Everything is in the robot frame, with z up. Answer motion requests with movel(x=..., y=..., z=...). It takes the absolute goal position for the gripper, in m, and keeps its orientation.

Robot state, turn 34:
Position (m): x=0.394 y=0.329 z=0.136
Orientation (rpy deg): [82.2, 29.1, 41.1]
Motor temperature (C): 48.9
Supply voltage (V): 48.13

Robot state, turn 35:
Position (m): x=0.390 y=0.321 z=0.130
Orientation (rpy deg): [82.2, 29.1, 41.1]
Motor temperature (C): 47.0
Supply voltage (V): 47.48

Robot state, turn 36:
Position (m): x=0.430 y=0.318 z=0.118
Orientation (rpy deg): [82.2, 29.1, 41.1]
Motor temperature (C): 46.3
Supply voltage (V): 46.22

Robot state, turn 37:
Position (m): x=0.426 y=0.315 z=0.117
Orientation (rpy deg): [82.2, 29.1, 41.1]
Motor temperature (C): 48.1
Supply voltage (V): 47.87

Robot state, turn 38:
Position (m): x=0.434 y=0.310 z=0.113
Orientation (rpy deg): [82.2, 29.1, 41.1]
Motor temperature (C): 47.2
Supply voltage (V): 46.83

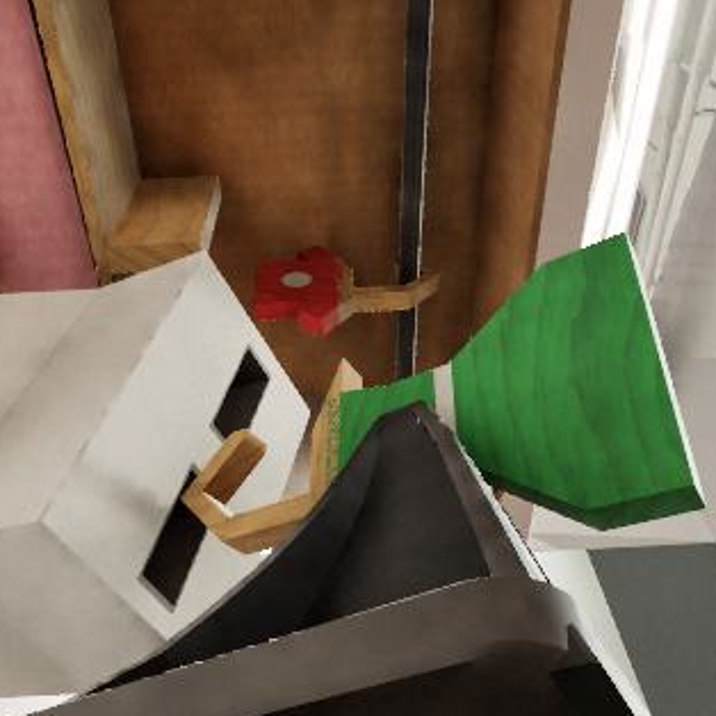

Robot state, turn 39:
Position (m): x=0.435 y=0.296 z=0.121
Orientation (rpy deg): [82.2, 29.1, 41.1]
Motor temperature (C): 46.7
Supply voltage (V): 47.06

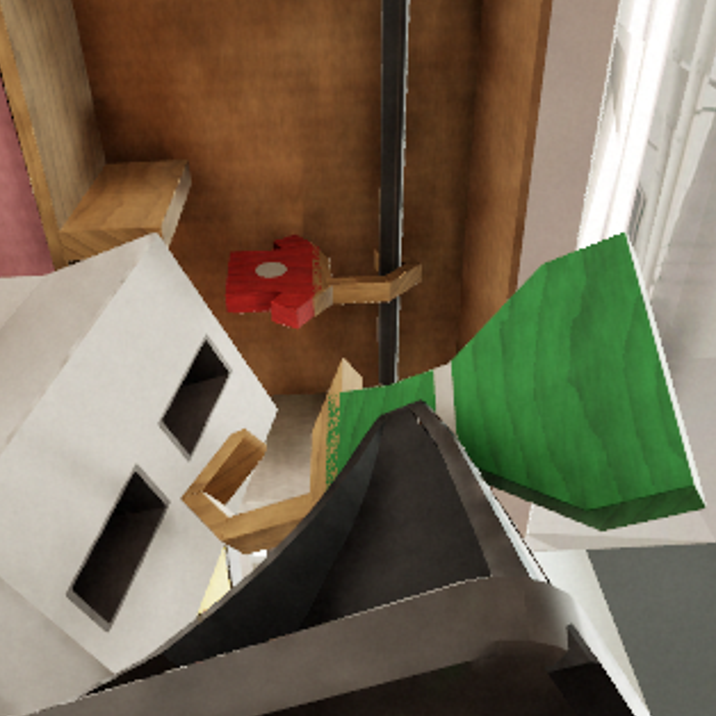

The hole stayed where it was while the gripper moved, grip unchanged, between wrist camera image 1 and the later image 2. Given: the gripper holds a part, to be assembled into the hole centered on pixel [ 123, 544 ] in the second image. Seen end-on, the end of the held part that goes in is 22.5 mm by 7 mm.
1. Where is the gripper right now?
x=0.435 y=0.296 z=0.121
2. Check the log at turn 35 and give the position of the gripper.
x=0.390 y=0.321 z=0.130
